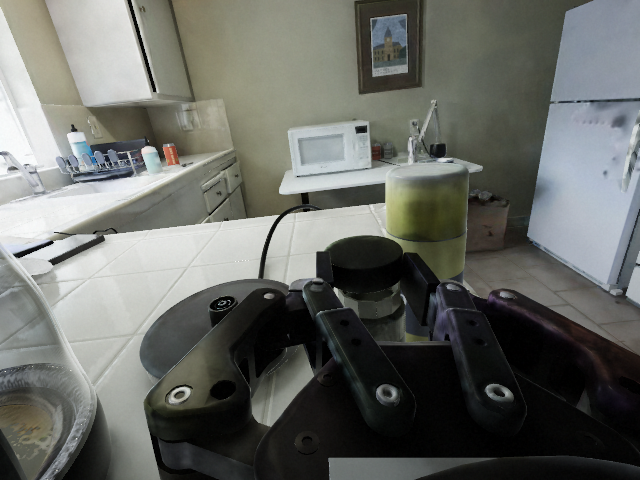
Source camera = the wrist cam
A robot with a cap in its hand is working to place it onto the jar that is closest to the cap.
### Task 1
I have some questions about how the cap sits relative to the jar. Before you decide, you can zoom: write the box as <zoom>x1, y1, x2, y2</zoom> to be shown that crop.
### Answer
<zoom>290, 210, 440, 360</zoom>
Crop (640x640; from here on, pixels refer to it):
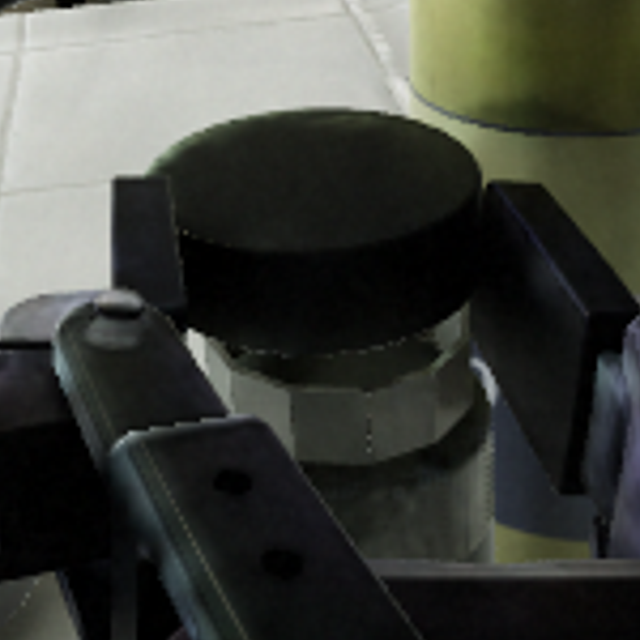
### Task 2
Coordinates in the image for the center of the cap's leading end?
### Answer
(312, 267)
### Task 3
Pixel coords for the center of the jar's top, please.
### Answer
(337, 318)
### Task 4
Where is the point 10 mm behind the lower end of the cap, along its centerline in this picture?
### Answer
(308, 201)
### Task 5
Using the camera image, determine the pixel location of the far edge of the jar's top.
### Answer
(332, 254)
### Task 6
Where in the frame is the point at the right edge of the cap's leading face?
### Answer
(481, 259)
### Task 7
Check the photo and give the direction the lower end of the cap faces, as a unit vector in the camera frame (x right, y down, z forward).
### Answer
[0.12, 0.91, 0.40]
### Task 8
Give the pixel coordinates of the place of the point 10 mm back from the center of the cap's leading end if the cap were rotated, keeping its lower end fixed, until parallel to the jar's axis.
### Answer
(308, 200)
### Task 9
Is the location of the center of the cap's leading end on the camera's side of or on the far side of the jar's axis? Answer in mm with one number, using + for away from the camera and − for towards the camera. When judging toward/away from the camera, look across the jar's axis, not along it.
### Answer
-8.7
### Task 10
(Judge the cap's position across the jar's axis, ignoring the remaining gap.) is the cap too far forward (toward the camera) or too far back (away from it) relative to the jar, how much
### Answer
too far forward, 8.7 mm
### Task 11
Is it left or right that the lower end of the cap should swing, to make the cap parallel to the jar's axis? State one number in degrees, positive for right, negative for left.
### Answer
0
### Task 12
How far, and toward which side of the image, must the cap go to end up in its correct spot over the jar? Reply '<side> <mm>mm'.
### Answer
right 2.9mm
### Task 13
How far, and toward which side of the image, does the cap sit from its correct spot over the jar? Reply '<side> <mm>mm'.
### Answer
left 2.9mm
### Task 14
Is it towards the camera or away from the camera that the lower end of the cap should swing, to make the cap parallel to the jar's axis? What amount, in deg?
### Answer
Towards, 1°
